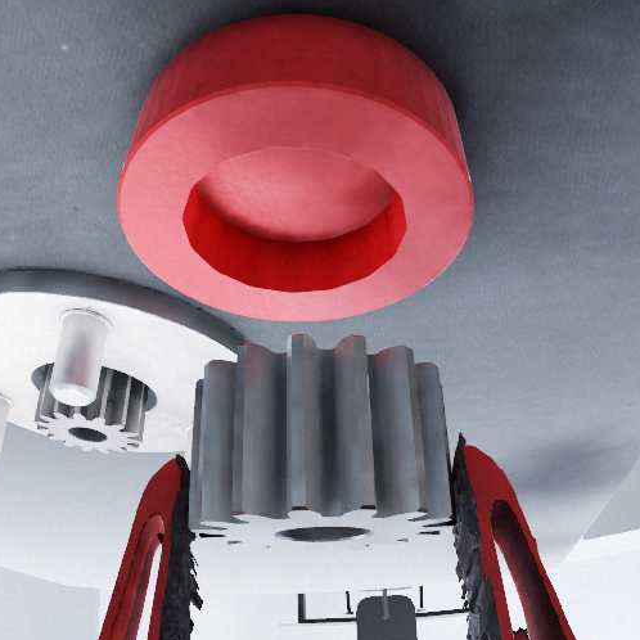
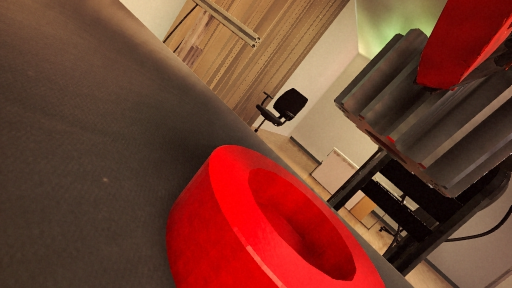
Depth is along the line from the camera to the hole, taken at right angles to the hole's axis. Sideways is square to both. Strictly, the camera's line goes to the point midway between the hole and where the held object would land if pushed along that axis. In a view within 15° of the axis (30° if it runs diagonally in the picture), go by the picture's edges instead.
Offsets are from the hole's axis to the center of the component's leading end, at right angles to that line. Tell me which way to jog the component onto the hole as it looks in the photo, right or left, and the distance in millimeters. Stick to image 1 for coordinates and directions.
Left, 4.9 millimeters
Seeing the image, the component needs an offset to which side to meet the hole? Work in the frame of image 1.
The left
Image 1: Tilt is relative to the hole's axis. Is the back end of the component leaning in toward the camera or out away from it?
away
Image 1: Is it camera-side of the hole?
No.
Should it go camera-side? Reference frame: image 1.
Yes.
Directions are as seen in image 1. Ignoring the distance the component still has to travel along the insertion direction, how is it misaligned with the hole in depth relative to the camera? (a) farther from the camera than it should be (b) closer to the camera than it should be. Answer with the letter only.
a
